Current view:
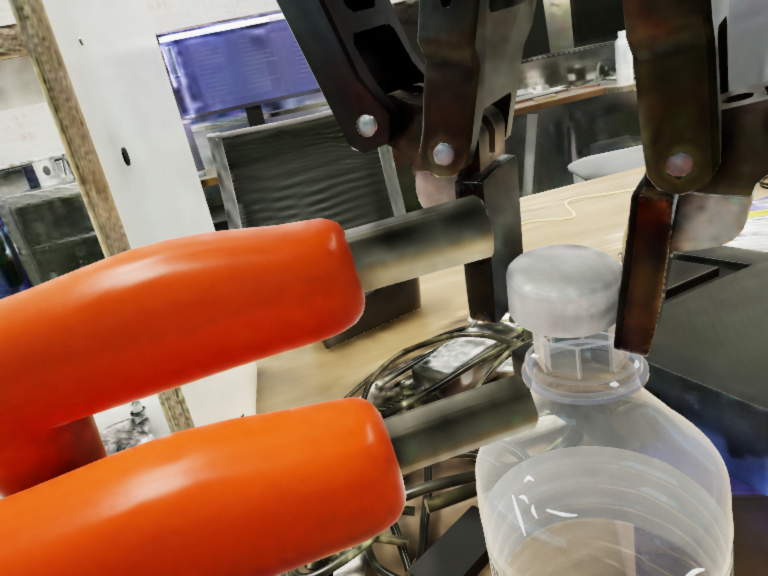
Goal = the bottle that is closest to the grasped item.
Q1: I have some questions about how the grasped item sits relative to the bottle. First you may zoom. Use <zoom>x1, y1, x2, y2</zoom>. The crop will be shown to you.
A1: <zoom>460, 170, 700, 410</zoom>
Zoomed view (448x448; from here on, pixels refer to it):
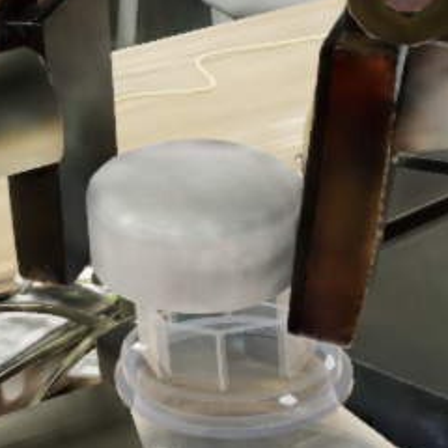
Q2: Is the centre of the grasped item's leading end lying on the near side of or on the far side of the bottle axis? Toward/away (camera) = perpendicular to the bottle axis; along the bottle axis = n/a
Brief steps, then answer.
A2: Lower end at (193, 255), bottle at (221, 295)
Gap along the axis ≈ 4.8 mm
Pushed straight on, it lands at (196, 288)
Its miss has a component of 9.2 px to the far side
Scale that way ≈ 3.4 px/mm
Offset = 9.2 / 3.4 = 2.7 mm
So: Far side
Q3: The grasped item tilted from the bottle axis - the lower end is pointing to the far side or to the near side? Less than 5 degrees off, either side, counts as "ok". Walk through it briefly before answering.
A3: If it were straight, the grasped item would be seen about 66° from end-on
It's seen about 58° from end-on
Its rear end leans 66 - 58 = 8° to the near side, so its lower end points to the far side
So: Far side
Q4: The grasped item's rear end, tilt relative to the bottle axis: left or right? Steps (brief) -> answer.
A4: Lower end at (193, 255)
10 mm back along its center line: (194, 187)
If it were straight, that would be at (187, 183)
The difference has a component of 7.2 px right
At about 8.29 px/mm, that's 7.2 / 8.29 = 0.9 mm
Its rear end leans asin(0.9 / 10) = 5° that way, so its lower end points left
So: Right
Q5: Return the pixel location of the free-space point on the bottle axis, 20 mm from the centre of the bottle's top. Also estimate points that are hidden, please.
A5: (210, 149)
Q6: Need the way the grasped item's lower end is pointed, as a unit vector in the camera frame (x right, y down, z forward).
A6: [0.14, 0.87, 0.48]
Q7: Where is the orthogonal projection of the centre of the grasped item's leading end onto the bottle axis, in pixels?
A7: (219, 262)
